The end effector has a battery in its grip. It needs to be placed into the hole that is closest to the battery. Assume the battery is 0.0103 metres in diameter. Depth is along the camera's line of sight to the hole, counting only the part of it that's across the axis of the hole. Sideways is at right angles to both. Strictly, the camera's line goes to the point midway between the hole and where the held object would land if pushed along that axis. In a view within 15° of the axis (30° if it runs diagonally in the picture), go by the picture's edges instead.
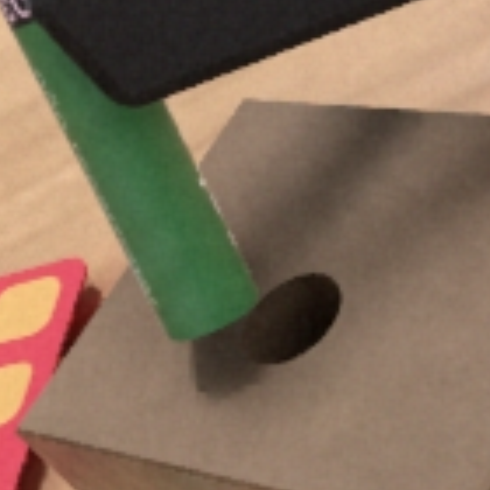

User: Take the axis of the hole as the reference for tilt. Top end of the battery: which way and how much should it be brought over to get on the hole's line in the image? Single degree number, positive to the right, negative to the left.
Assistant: -14.5°

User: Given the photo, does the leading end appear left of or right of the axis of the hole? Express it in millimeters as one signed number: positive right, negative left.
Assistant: -5.8

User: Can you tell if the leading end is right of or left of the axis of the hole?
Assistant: left

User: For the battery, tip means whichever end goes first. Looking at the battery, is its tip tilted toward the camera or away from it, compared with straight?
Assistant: toward

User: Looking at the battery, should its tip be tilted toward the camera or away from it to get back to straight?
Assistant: away

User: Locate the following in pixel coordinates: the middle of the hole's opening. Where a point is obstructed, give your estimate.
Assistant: x=291, y=318

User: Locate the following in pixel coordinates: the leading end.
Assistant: x=215, y=319

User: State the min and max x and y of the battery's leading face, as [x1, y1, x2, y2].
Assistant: [169, 294, 262, 344]

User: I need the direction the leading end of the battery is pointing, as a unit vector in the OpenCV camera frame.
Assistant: [0.39, 0.87, 0.31]

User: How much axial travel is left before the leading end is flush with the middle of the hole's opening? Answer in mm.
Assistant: 4.7 mm

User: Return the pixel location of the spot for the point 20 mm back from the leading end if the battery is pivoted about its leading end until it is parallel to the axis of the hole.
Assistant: x=99, y=189

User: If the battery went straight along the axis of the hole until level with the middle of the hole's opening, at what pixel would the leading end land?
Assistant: x=240, y=347

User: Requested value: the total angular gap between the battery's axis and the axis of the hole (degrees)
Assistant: 26.2°
